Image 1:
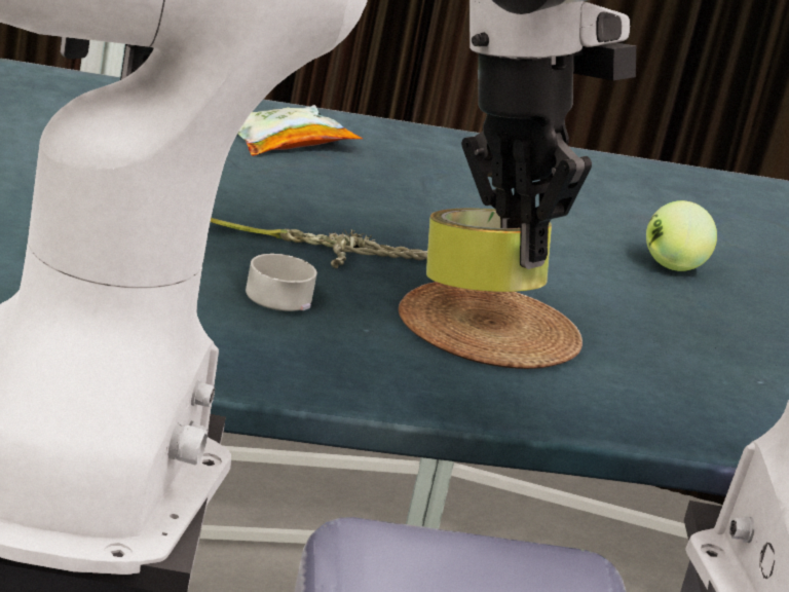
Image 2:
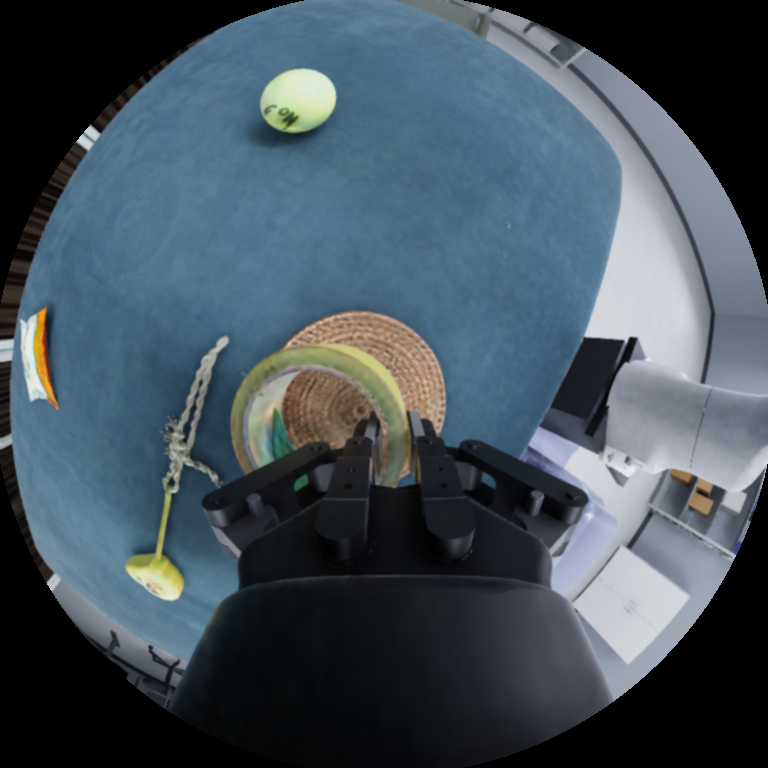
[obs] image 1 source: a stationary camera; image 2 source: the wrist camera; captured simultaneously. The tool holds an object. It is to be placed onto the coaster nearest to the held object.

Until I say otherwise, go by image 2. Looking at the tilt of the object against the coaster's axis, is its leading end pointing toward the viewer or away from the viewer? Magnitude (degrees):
2° away

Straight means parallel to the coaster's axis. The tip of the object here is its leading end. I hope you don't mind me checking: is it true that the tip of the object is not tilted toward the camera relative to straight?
Yes

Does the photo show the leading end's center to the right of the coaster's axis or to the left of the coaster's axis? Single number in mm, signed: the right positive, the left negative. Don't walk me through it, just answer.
-19

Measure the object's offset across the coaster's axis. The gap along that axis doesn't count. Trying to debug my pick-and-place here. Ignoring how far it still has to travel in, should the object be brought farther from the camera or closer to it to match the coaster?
Farther

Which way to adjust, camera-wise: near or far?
Far.

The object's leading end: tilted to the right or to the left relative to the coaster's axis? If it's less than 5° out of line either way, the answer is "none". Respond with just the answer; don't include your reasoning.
Right
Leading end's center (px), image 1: [486, 278]
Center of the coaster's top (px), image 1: [490, 320]
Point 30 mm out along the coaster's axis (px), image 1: [498, 288]
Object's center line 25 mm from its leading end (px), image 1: [488, 248]
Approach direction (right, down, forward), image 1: [-0.19, 0.90, 0.40]
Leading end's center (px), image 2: [332, 417]
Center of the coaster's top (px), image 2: [356, 409]
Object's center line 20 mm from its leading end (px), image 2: [324, 426]
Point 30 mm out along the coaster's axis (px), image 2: [360, 420]
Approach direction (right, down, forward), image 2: [-0.19, -0.17, 0.97]
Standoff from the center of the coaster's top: 30 mm
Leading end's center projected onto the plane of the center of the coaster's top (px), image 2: [331, 406]
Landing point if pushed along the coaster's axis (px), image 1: [479, 310]
